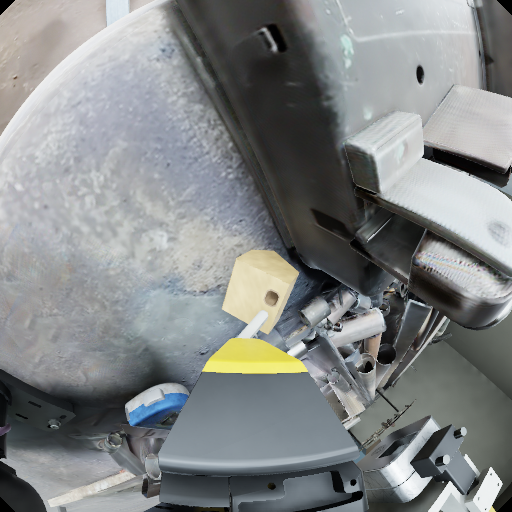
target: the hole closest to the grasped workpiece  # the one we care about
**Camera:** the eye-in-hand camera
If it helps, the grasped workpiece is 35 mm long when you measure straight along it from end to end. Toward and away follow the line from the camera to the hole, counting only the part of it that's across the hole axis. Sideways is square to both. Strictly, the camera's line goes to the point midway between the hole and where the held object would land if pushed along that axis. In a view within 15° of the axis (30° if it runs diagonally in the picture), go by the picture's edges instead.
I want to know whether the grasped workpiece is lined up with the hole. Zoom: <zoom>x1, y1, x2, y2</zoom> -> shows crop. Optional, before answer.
<zoom>230, 260, 330, 360</zoom>
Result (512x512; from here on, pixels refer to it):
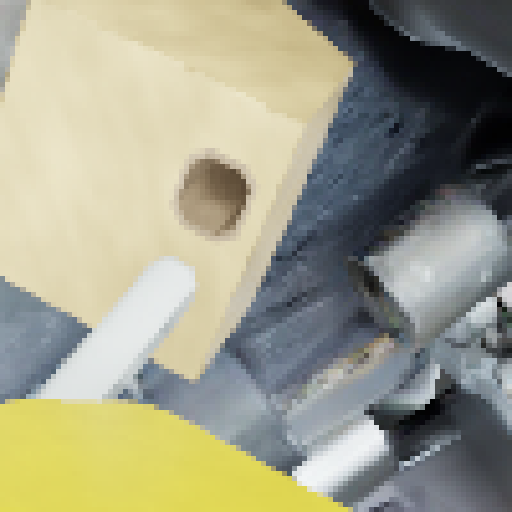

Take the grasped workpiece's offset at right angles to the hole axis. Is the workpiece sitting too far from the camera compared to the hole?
No

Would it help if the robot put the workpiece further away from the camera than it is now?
Yes

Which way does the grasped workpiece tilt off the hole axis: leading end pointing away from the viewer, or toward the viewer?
toward

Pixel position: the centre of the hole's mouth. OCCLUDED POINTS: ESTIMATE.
(213, 196)

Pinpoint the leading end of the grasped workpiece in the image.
(179, 275)

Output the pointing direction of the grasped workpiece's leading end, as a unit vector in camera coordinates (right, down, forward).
[0.53, -0.46, 0.71]

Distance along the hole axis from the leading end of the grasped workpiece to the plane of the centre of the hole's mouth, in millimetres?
25.0 mm

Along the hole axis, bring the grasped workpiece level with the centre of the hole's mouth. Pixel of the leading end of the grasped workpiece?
(254, 185)
